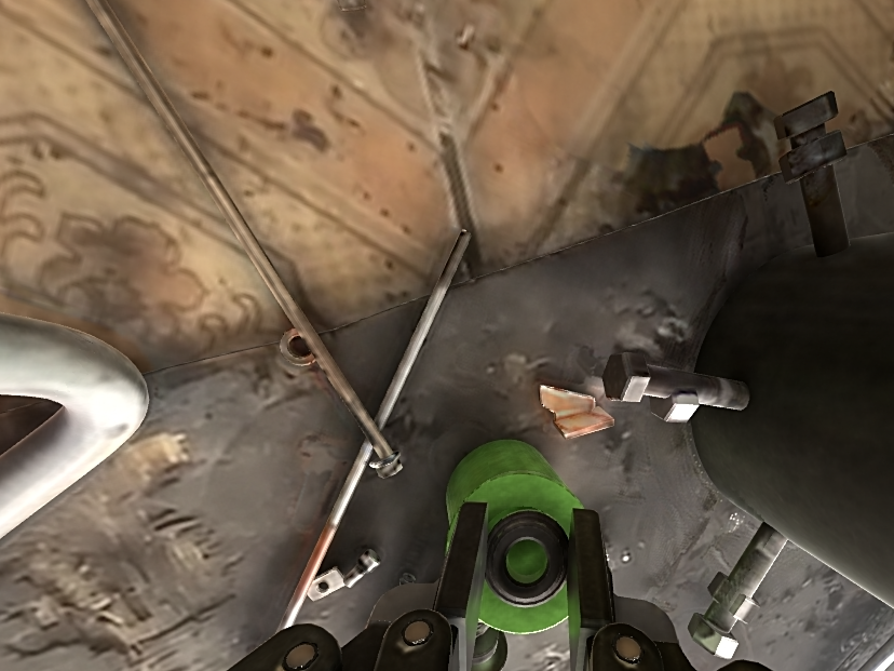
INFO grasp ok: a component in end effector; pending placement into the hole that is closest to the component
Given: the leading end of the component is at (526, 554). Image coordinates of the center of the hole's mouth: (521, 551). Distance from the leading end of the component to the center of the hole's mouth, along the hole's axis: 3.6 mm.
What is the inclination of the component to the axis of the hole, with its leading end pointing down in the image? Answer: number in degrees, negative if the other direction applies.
3

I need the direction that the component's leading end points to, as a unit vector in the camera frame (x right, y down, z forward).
[0.02, 0.23, 0.97]

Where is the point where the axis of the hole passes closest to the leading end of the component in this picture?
(520, 554)

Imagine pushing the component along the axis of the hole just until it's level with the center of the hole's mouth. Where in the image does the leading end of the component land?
(527, 551)
